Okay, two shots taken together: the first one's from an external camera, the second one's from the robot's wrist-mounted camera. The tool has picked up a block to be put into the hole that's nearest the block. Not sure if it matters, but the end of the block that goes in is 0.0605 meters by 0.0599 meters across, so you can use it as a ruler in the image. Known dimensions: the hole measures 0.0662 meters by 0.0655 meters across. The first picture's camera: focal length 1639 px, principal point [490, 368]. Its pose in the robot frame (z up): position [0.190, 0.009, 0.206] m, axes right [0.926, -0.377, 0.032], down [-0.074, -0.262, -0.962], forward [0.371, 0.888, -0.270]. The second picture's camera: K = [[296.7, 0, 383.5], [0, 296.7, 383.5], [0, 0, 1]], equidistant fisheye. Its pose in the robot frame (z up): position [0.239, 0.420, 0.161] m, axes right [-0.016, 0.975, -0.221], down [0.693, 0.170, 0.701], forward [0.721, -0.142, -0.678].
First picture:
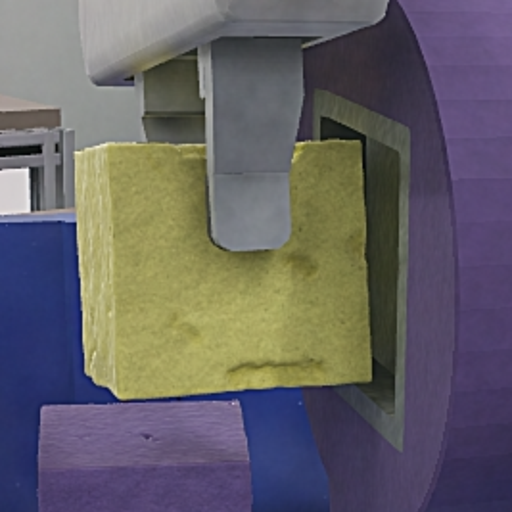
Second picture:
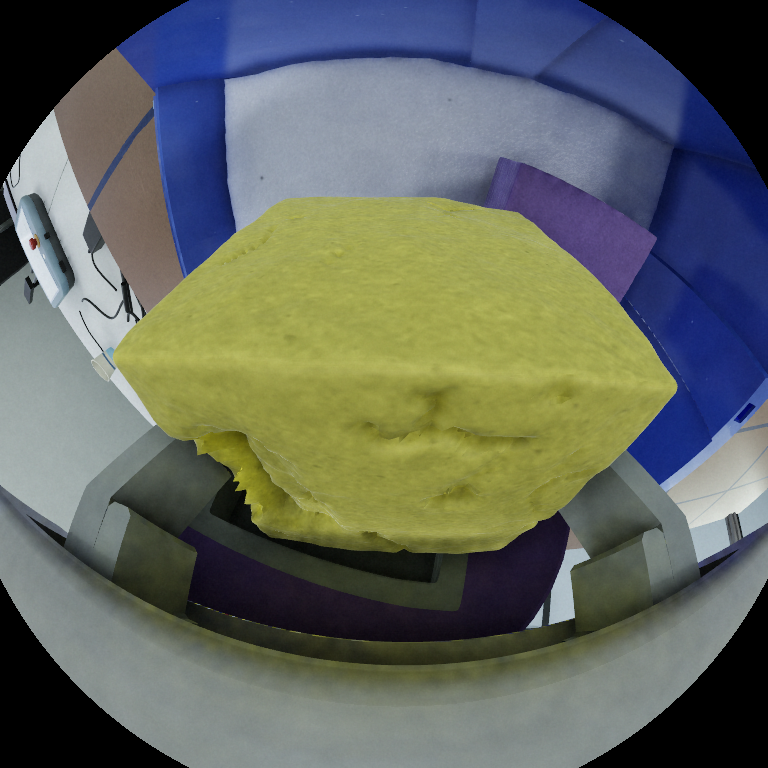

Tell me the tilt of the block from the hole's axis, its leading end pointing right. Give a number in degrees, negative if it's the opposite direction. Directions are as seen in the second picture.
0
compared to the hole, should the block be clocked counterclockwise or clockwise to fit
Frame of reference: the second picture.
clockwise
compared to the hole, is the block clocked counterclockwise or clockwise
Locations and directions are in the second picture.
counterclockwise
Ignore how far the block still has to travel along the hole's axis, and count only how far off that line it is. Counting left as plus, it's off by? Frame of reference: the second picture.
-12.9 mm
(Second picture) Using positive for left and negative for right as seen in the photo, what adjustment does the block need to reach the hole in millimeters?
+12.9 mm
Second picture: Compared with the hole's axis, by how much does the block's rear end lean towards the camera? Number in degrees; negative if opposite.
0
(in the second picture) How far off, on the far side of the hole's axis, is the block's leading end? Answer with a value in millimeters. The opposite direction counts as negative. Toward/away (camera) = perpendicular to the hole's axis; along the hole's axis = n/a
-2.1
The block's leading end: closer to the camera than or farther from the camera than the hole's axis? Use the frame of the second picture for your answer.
closer
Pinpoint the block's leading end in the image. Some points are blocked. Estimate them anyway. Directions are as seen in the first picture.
[335, 257]
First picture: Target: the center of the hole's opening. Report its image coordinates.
[355, 260]
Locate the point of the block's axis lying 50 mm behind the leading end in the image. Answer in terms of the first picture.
[143, 266]
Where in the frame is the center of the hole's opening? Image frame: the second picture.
[345, 450]
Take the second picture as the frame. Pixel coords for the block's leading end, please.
[389, 452]
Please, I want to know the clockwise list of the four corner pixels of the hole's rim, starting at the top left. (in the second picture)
[294, 360], [462, 391], [437, 585], [206, 513]
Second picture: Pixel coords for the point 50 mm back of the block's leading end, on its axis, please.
[401, 297]
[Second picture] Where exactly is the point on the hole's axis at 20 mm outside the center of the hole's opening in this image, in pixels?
[339, 408]
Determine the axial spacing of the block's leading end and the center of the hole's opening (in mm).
1.4 mm
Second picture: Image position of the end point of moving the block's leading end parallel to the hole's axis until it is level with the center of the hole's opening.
[389, 454]
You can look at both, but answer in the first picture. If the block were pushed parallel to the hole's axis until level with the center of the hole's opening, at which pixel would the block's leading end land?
[340, 257]
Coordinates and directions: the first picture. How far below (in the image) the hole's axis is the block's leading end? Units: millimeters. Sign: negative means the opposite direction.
-1.1
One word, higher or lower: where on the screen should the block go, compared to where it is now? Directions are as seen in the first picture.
lower
